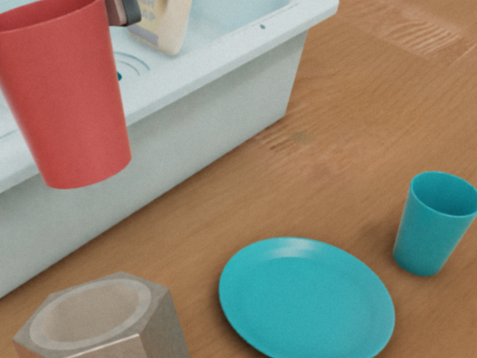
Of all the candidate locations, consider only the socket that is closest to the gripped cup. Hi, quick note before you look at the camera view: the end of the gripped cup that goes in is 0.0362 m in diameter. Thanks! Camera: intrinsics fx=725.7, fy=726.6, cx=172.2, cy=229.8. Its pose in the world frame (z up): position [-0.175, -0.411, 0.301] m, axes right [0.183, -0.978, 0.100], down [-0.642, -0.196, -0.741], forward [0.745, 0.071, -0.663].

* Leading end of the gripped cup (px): [87, 167]
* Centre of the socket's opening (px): [90, 312]
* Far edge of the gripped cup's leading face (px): [81, 153]
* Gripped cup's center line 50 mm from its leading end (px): [41, 22]
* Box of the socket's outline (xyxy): [41, 285, 139, 342]
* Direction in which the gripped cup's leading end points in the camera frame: [0.23, 0.85, 0.47]
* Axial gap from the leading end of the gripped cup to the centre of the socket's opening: 54.2 mm
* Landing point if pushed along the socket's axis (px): [132, 302]
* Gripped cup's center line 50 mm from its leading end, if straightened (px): [39, 21]
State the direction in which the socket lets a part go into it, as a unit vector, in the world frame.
[-0.22, -0.40, -0.89]
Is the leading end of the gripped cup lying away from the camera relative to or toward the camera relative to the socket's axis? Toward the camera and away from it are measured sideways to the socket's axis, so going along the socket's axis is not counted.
Toward
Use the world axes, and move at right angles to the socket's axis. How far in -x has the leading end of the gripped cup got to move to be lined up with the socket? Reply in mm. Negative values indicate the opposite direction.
4.0
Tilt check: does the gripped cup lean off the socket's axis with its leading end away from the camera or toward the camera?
Away
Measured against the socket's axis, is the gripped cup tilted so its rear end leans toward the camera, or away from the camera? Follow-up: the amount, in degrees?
Toward, 5 deg
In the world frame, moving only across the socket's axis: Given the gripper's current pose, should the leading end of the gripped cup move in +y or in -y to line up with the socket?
+y
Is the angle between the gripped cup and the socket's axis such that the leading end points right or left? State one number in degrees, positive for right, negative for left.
0
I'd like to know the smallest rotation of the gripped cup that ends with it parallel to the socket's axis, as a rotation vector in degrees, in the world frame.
[-3, 4, -1]
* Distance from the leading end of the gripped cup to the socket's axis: 16.3 mm
